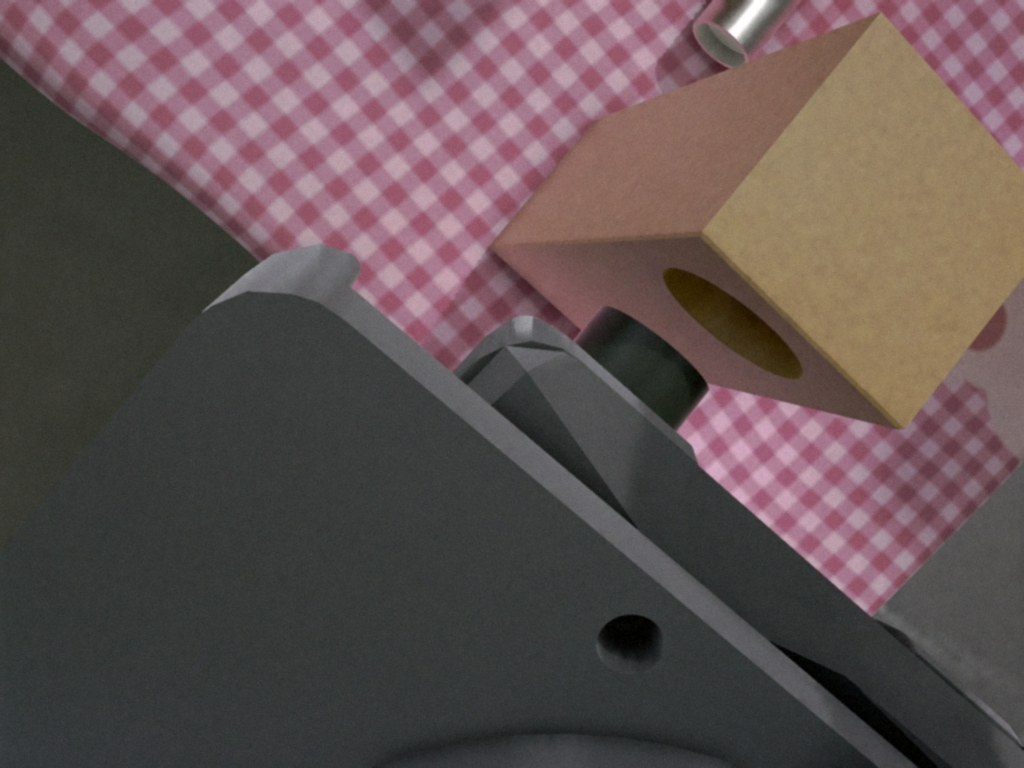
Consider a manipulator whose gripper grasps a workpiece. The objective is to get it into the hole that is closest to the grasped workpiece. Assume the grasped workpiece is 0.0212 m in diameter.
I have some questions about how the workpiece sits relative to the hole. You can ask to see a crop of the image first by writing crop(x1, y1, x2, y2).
crop(520, 140, 870, 490)
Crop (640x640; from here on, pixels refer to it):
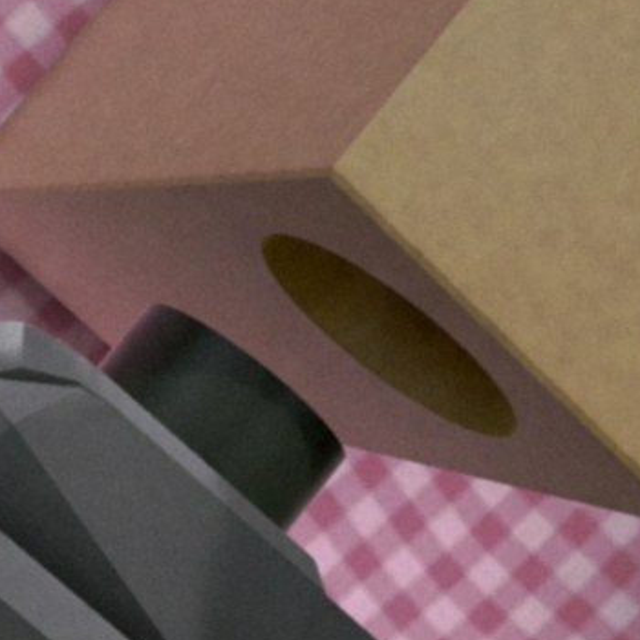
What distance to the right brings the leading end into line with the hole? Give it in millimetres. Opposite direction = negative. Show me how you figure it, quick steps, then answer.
Leading end at (244, 383), hole at (385, 337)
Gap along the axis ≈ 10.2 mm
Pushed straight in, it lands at (318, 291)
Its miss has a component of 80.7 px to the left
Scale that way ≈ 11.87 px/mm
Offset = 80.7 / 11.87 = 6.8 mm
So: 6.8
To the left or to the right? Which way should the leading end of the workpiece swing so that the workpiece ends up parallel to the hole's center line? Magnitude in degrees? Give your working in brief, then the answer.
Leading end at (244, 383)
10 mm back along its center line: (171, 474)
If it were straight, that would be at (170, 474)
The difference has a component of 0.8 px to the right
At about 11.88 px/mm, that's 0.8 / 11.88 = 0.1 mm
Its back end leans asin(0.1 / 10) = 1° that way, so its leading end points to the left
So: Right, 1 degree
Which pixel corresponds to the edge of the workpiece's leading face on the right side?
(343, 460)
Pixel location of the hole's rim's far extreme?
(360, 363)
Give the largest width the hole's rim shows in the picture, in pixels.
317 px
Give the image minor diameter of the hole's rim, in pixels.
79 px
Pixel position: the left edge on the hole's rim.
(262, 240)
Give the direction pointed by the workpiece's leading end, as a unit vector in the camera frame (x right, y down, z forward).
[0.63, -0.77, 0.09]
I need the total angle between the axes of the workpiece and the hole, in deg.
1 degree
